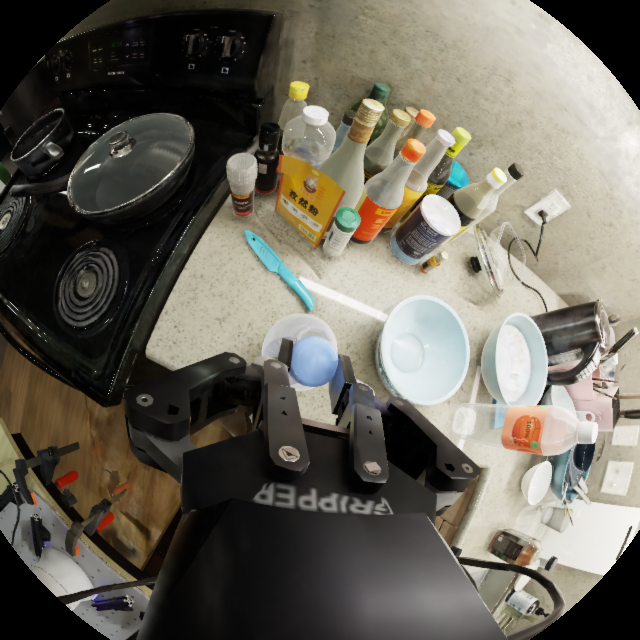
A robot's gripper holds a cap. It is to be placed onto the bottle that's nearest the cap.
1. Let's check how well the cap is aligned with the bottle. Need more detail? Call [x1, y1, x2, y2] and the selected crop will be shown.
[240, 280, 390, 430]
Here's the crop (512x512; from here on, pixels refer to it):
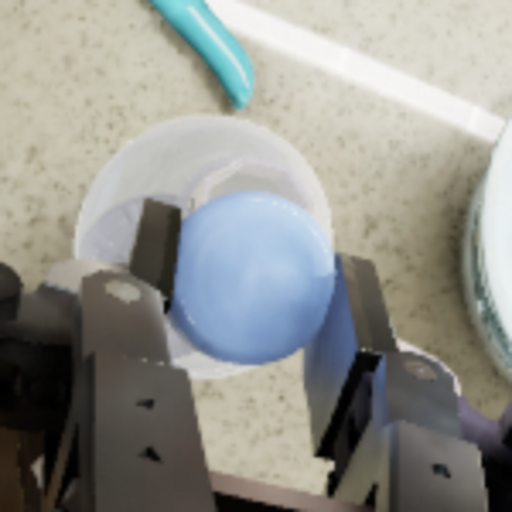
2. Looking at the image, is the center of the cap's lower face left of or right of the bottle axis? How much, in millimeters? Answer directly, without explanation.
left, 7.3 mm
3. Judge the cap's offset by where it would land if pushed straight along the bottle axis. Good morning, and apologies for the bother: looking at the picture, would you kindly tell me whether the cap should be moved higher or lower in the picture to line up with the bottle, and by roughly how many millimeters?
Higher, by 15.8 mm
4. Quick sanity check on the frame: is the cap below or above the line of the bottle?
Below
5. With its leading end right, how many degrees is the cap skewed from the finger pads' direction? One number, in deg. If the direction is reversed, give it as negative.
0
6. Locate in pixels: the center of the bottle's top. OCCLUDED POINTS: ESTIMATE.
(256, 214)
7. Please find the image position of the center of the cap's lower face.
(240, 280)
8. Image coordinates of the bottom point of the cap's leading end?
(240, 363)
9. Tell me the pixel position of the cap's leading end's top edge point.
(241, 197)
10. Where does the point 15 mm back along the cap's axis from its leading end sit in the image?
(253, 277)
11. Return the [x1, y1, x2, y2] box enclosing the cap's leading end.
[157, 197, 322, 363]
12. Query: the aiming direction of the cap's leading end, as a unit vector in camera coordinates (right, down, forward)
[-0.18, 0.19, 0.97]
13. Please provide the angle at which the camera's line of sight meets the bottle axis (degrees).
13°
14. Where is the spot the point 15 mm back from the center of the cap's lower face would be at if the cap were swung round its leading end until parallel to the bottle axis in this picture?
(255, 275)
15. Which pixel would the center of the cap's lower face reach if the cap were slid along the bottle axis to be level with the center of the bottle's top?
(222, 285)
